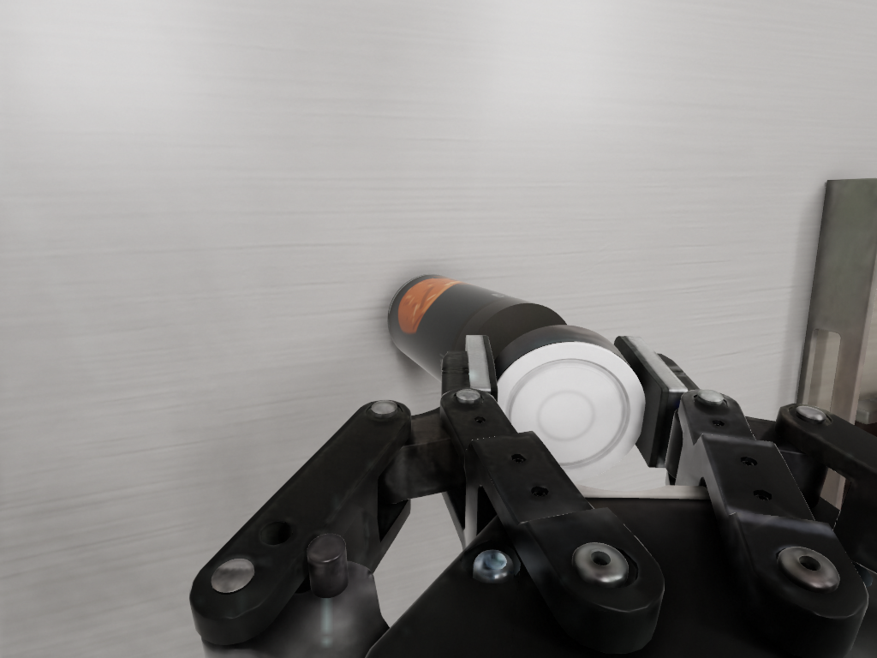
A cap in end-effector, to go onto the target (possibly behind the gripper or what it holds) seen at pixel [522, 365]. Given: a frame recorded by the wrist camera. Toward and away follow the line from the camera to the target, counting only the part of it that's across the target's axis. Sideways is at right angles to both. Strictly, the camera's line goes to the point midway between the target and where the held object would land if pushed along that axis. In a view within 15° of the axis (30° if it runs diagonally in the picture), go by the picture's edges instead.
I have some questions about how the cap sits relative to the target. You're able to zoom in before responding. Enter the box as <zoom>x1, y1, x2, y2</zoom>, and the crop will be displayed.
<zoom>390, 270, 650, 530</zoom>
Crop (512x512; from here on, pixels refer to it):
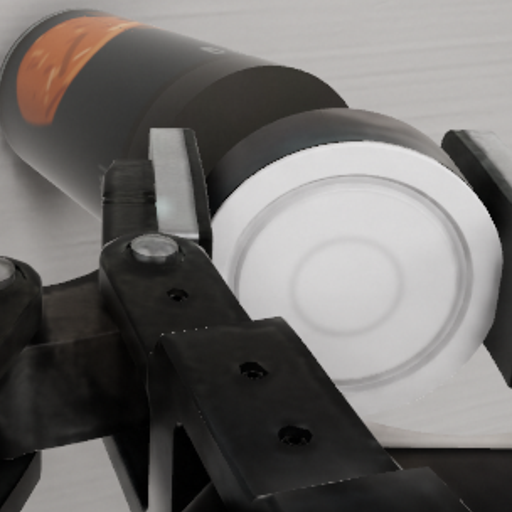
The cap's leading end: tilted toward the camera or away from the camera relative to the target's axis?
Away
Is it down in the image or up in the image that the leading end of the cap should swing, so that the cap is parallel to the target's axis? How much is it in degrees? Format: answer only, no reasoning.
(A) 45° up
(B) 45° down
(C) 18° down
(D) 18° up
C
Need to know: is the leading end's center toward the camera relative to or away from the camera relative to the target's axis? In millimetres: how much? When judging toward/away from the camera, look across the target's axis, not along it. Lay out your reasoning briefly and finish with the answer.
Leading end at (329, 242), target at (260, 188)
Gap along the axis ≈ 24.1 mm
Pushed straight on, it lands at (247, 196)
Its miss has a component of 8.4 px toward the camera
Scale that way ≈ 5.25 px/mm
Offset = 8.4 / 5.25 = 1.6 mm
=> Toward, 1.6 mm
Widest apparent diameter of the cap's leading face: 291 px
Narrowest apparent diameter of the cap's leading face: 254 px
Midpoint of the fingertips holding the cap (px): (308, 180)
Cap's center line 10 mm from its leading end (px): (342, 277)
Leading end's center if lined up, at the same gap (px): (345, 233)
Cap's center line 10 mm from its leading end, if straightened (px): (370, 266)
